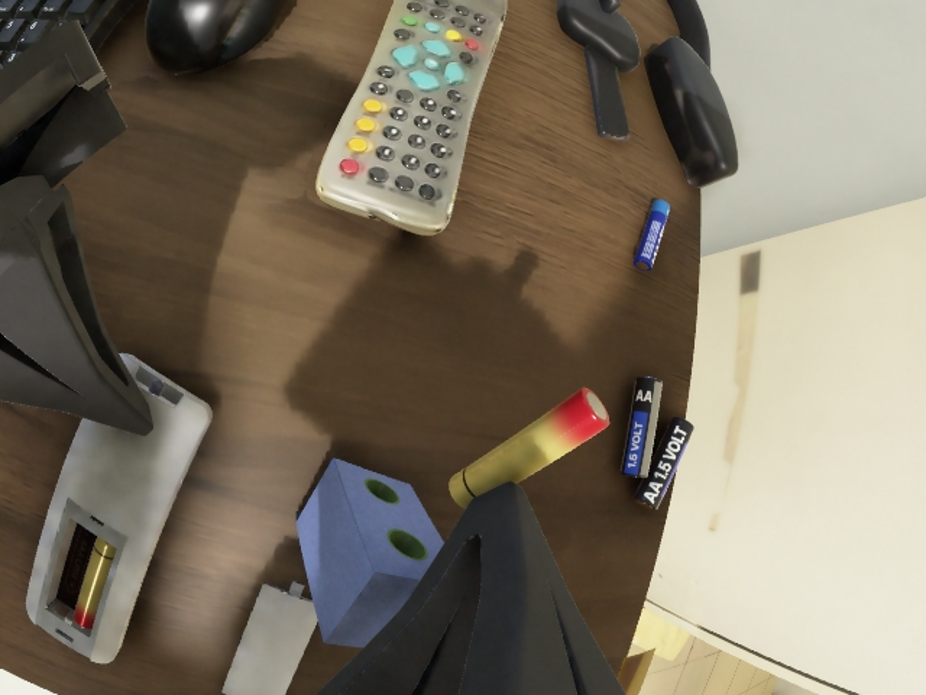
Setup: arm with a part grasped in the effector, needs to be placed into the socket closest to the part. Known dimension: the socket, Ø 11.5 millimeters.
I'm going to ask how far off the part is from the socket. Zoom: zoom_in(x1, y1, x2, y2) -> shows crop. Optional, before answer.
zoom_in(260, 310, 560, 610)
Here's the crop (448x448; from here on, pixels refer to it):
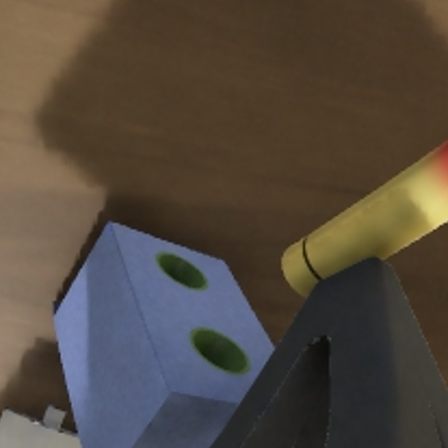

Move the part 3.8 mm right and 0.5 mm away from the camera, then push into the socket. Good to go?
Not yet. That move goes the wrong way. Tilt the part's back end 18 deg left and 21 deg away from the camera, pivoting on its leading end. Move the part 3.8 mm left and 0.5 mm away from the camera. Then push it straight in.
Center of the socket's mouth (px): x=220, y=350
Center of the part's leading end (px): x=299, y=275
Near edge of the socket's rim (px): x=211, y=362
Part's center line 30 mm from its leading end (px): x=430, y=193
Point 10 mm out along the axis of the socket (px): x=247, y=312
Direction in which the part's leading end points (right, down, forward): [-0.68, 0.59, 0.45]
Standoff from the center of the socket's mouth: 22.0 mm
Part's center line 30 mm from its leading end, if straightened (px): x=393, y=135
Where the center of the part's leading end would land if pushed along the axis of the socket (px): x=236, y=363
